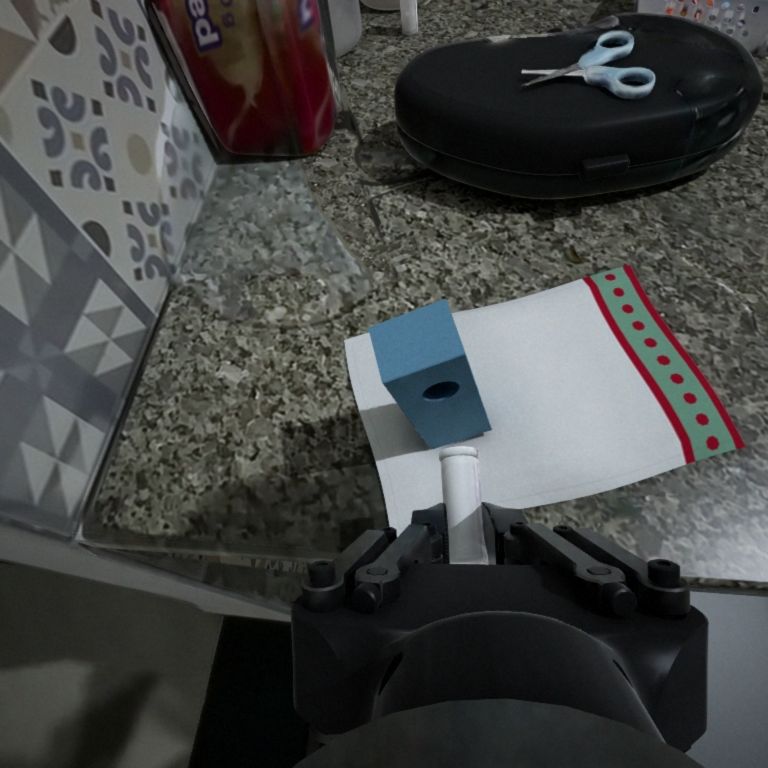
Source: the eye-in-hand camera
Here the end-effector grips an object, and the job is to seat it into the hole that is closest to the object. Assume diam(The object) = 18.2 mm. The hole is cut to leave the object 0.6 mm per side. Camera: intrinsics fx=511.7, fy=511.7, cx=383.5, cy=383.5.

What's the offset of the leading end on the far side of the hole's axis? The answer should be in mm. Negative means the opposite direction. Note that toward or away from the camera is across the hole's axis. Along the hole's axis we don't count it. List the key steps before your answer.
Leading end at (458, 452), hole at (440, 391)
Gap along the axis ≈ 35.6 mm
Pushed straight in, it lands at (438, 386)
Its miss has a component of 5.9 px closer to the camera
Scale that way ≈ 0.91 px/mm
Offset = 5.9 / 0.91 = 6.5 mm
=> -6.5
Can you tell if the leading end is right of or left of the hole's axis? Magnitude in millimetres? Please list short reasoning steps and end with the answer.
Leading end at (458, 452), hole at (440, 391)
Gap along the axis ≈ 35.6 mm
Pushed straight in, it lands at (438, 386)
Its miss has a component of 1.1 px left
Scale that way ≈ 2.01 px/mm
Offset = 1.1 / 2.01 = 0.5 mm
=> 0.5 mm left
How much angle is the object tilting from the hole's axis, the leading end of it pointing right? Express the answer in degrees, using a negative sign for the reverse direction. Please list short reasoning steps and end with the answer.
Leading end at (458, 452)
30 mm back along its center line: (463, 518)
If it were straight, that would be at (478, 515)
The difference has a component of 15.1 px left
At about 2.32 px/mm, that's 15.1 / 2.32 = 6.5 mm
Its back end leans asin(6.5 / 30) = 13° that way, so its leading end points right
=> 13
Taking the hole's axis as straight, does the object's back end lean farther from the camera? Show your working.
Leading end at (458, 452)
30 mm back along its center line: (463, 518)
If it were straight, that would be at (478, 515)
The difference has a component of 0.7 px farther from the camera
At about 0.54 px/mm, that's 0.7 / 0.54 = 1.3 mm
Its back end leans asin(1.3 / 30) = 2° that way, so its leading end points closer to the camera
=> yes
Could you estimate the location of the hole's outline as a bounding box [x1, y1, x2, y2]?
[422, 381, 459, 401]
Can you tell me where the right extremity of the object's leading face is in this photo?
(478, 450)
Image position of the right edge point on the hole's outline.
(459, 385)
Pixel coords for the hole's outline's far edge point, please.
(443, 399)
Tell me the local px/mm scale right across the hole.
2.0
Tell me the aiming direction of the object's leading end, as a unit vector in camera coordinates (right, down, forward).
[-0.01, -0.91, 0.42]
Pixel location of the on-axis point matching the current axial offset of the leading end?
(461, 456)
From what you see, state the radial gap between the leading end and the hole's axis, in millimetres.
6.5
